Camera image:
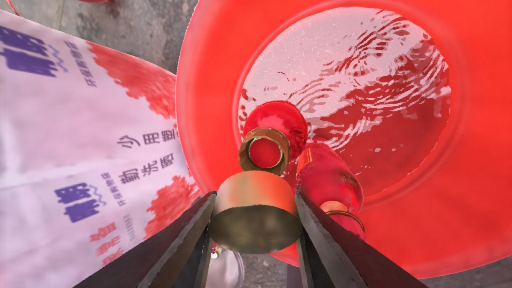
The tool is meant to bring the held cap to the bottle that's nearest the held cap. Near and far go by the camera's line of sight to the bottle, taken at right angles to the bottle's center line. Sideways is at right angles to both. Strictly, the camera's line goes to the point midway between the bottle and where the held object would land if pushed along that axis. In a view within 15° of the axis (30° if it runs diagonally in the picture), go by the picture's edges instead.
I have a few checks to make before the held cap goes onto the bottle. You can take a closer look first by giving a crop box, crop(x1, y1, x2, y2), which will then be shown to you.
crop(160, 90, 330, 260)
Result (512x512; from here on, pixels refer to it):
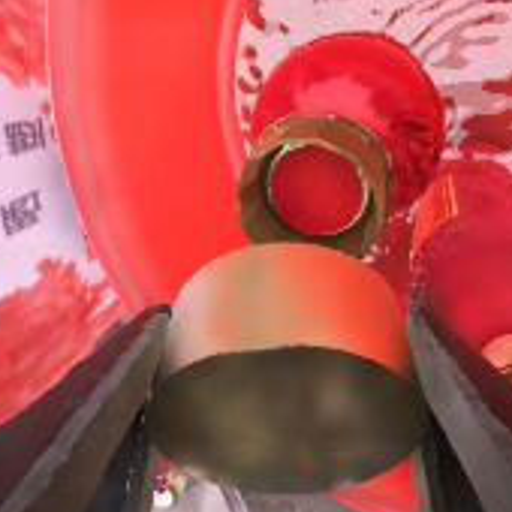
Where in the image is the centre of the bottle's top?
[306, 210]
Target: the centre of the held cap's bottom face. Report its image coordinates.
[286, 324]
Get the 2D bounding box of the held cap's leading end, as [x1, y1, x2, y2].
[174, 240, 399, 389]
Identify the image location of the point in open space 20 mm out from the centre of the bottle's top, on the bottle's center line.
[288, 244]
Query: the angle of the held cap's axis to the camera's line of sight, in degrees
52.2
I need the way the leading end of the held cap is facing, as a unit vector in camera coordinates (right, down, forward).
[0.00, -0.54, 0.84]
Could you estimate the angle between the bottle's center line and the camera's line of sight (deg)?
27.3
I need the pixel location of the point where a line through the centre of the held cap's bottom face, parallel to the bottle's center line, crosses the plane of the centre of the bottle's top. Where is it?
[317, 244]
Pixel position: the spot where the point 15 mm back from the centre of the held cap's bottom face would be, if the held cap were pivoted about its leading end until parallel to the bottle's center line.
[266, 377]
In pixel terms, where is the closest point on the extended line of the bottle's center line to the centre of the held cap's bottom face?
[270, 280]
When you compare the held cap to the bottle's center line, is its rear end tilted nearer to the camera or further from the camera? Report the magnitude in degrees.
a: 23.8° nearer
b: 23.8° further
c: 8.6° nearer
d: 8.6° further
d
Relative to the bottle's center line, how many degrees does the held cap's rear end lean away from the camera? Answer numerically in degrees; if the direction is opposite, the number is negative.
8.6
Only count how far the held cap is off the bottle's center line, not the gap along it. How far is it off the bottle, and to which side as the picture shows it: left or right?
7 mm to the right
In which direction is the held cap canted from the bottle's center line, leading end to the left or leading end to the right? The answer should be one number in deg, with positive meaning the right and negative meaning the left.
-17.5
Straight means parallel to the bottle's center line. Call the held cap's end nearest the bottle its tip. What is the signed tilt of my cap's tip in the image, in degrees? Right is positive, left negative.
-17.5°
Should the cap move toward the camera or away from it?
toward
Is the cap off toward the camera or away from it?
away
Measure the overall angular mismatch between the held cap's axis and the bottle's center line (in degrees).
19.5
